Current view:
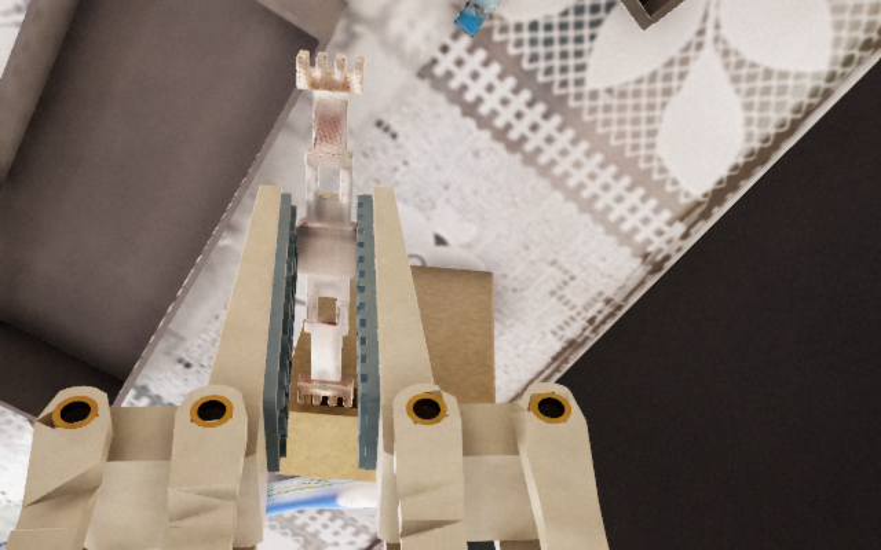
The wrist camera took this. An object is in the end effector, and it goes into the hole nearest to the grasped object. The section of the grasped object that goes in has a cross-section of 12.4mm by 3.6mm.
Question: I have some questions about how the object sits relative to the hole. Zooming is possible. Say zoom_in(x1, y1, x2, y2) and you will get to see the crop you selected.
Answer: zoom_in(200, 250, 430, 480)
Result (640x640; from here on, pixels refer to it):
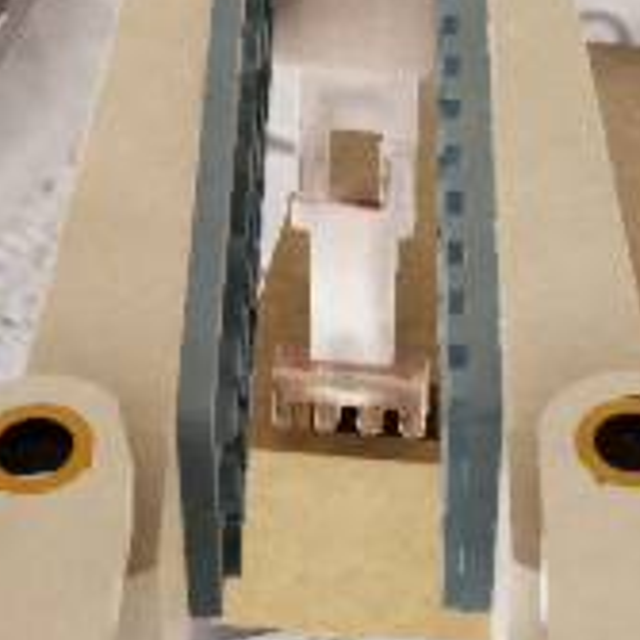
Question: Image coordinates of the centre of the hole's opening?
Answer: [398, 409]
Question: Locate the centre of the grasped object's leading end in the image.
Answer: [350, 421]
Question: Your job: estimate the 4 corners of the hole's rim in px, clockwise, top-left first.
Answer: [310, 374], [498, 390], [489, 444], [295, 428]
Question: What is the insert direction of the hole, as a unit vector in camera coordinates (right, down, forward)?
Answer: [-0.07, 0.86, 0.51]
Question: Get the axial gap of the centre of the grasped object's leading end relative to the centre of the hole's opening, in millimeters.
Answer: 0.6 mm
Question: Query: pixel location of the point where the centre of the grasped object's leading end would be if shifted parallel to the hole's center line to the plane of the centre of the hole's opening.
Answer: [350, 426]
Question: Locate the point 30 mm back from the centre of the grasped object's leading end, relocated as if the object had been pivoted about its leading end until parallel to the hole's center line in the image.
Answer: [353, 115]
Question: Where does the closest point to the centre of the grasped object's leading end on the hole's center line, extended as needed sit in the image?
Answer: [398, 403]
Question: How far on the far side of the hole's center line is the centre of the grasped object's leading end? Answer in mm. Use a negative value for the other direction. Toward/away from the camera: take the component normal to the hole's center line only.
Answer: -2.4
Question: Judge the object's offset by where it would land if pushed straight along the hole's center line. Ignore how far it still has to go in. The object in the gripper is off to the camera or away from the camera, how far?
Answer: To the camera, 2.4 mm.
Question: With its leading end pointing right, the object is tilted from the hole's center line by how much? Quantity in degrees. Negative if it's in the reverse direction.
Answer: 0
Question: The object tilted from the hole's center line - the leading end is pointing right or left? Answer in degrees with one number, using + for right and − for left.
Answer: 0
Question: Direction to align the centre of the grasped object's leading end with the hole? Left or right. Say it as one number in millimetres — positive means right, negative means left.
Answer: 4.0
